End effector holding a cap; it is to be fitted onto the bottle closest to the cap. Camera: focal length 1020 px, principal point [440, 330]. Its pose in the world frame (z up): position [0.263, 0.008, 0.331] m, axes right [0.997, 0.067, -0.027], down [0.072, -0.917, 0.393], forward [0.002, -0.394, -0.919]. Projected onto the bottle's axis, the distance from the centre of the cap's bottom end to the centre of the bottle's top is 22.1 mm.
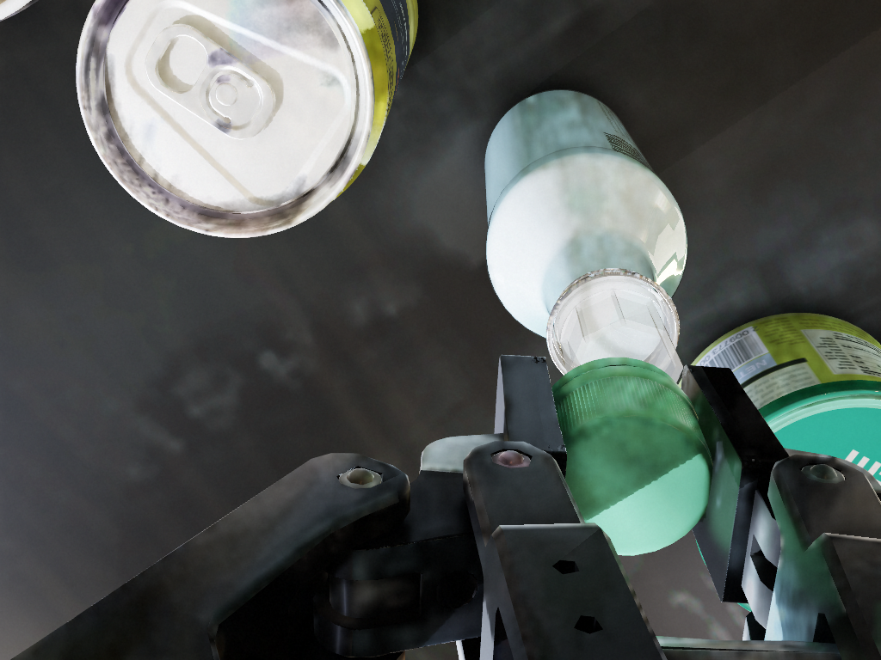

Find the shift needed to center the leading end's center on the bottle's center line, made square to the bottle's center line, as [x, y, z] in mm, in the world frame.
[5.2, -0.4, 0.0]
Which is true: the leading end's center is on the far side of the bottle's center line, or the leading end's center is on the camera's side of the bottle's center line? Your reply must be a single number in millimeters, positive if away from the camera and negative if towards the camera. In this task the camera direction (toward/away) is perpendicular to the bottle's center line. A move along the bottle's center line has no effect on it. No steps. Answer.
-2.3
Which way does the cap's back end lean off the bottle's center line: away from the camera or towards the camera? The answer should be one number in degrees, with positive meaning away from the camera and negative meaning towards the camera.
0
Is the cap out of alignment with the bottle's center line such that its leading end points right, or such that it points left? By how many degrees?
0°
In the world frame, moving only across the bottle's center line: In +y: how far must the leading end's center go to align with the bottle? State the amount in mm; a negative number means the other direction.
-0.4
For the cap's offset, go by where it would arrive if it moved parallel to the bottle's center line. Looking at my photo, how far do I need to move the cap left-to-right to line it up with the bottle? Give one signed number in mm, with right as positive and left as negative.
+4.6 mm
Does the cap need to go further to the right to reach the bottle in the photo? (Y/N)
Y
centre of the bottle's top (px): [625, 371]
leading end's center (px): [612, 425]
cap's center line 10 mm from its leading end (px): [621, 457]
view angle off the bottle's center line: 27°
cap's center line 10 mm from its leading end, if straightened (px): [621, 456]
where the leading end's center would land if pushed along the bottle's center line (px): [597, 367]
